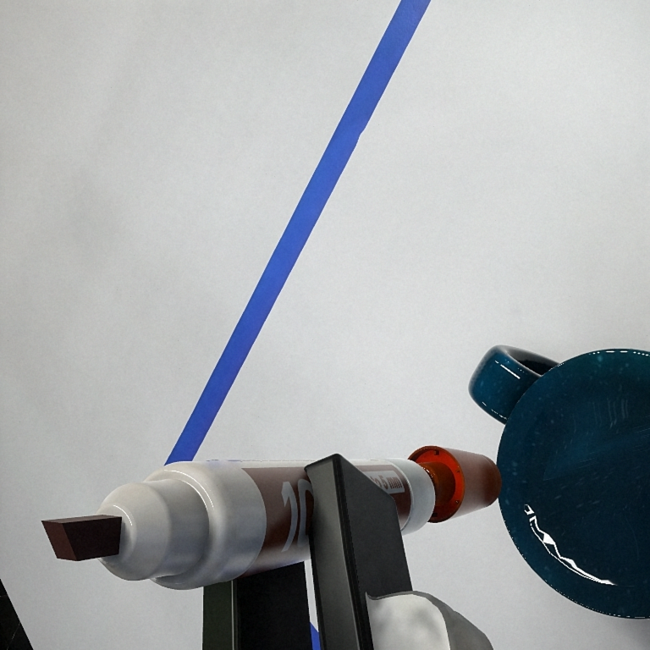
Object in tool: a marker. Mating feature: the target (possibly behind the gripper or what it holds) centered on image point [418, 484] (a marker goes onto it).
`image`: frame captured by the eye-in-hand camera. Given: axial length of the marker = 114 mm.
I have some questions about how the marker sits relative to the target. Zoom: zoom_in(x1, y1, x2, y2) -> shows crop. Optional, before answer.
zoom_in(340, 460, 450, 570)
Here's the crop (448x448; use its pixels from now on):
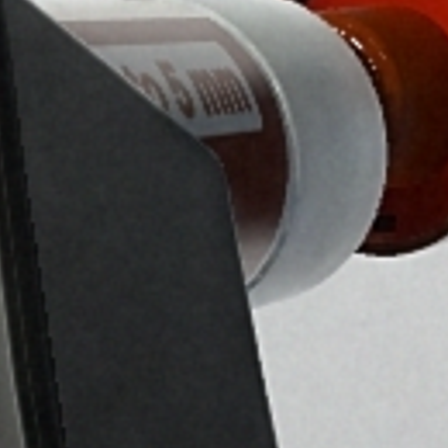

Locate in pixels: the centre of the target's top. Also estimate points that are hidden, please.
(319, 99)

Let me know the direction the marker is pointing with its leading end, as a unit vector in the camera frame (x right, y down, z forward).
[0.42, 0.15, 0.89]

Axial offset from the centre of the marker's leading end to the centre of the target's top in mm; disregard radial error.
4.0 mm

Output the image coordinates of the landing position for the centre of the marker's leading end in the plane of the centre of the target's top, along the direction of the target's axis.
(280, 143)

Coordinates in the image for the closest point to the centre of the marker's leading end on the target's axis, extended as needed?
(280, 102)

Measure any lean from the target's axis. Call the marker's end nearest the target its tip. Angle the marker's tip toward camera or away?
toward

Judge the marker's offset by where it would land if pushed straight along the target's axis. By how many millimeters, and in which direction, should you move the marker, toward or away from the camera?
3.1 mm toward the camera

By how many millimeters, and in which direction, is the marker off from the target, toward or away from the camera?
3.1 mm away from the camera

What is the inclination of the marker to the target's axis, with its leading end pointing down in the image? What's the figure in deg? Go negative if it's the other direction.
-1
